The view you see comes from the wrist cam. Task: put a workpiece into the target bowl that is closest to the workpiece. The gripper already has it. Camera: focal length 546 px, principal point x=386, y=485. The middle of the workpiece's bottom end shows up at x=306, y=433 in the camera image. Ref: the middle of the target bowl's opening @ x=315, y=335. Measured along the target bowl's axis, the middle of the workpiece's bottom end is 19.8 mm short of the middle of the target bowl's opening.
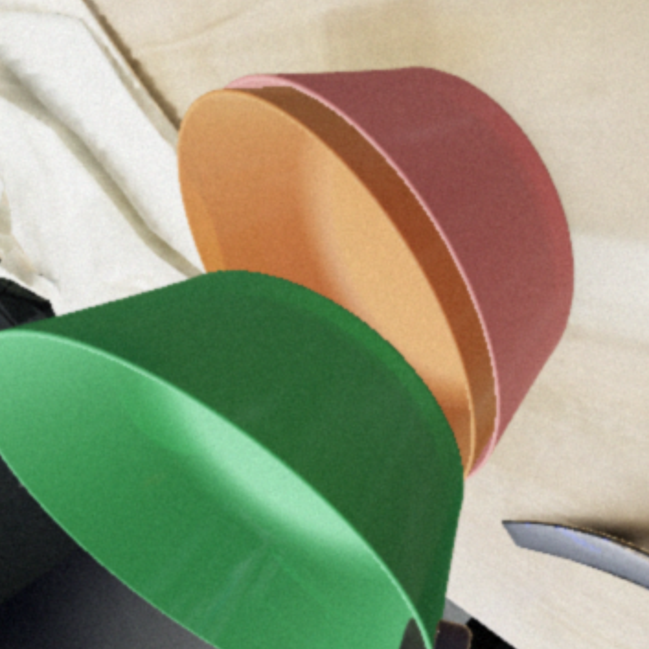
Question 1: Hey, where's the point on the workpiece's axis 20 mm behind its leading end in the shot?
x=265, y=481

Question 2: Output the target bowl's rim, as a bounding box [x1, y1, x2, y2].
[182, 94, 472, 495]

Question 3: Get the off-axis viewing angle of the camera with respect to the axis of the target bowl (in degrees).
66.1

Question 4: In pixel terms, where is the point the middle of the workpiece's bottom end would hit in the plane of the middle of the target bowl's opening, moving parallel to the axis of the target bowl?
x=357, y=395

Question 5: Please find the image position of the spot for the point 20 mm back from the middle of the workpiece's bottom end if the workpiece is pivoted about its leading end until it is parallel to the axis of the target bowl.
x=249, y=476

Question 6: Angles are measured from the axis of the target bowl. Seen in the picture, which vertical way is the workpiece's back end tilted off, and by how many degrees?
Down, 8.8°

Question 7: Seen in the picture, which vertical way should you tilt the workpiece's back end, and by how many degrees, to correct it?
Up, 8.8°

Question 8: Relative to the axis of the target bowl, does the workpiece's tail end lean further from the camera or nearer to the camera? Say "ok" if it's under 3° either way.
Nearer

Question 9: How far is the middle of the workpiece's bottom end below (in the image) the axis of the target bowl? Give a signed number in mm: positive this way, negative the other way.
20.7

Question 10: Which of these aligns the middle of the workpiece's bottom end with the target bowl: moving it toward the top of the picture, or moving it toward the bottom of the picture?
Up
